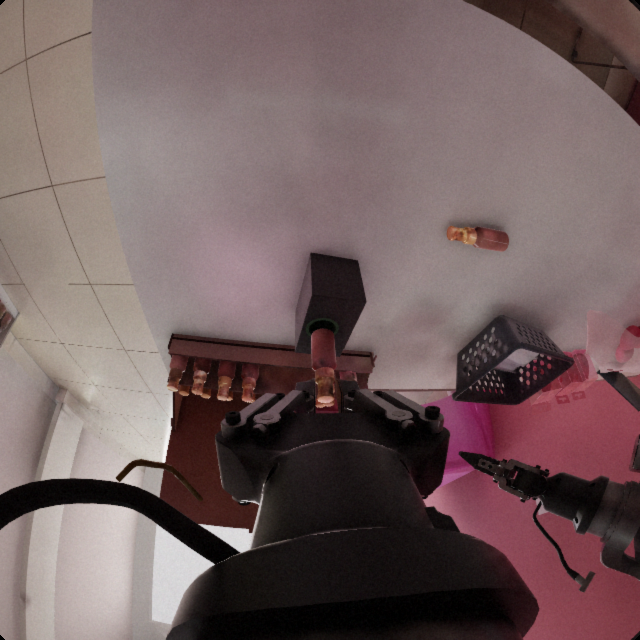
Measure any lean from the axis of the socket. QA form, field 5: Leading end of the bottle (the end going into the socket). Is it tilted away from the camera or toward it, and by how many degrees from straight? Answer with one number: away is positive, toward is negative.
-3°

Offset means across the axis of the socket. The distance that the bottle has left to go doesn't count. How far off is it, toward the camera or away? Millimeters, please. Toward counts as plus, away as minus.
-2.0 mm
